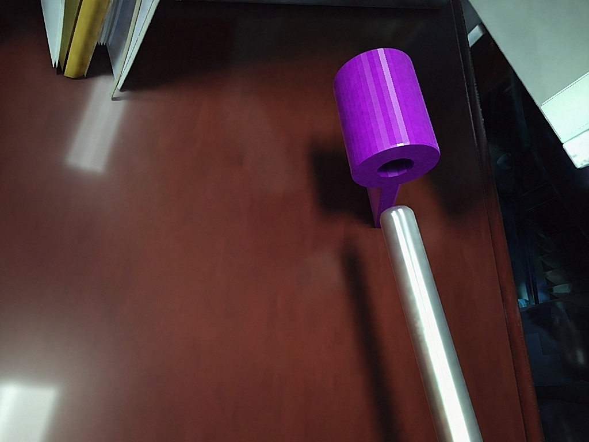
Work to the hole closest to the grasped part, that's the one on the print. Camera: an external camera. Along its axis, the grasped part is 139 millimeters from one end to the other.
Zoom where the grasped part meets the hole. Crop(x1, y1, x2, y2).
crop(270, 80, 490, 300)
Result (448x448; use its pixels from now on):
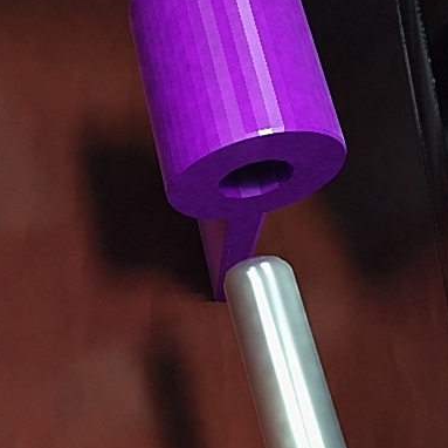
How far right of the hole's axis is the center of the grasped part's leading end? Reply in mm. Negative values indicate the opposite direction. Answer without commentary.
-3.3
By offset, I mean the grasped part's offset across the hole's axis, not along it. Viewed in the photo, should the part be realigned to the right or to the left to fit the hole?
Right
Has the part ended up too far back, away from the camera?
Yes
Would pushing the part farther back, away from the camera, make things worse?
Yes
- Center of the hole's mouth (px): (255, 179)
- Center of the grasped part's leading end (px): (252, 263)
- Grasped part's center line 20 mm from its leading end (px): (290, 396)
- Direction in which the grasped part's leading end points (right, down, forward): [-0.16, -0.91, 0.38]
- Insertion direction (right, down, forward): [-0.14, -0.92, 0.36]
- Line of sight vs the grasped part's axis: 69°
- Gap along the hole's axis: 11.7 mm
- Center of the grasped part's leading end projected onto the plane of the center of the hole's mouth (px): (235, 192)
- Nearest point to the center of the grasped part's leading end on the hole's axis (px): (274, 252)
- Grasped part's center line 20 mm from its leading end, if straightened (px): (286, 397)
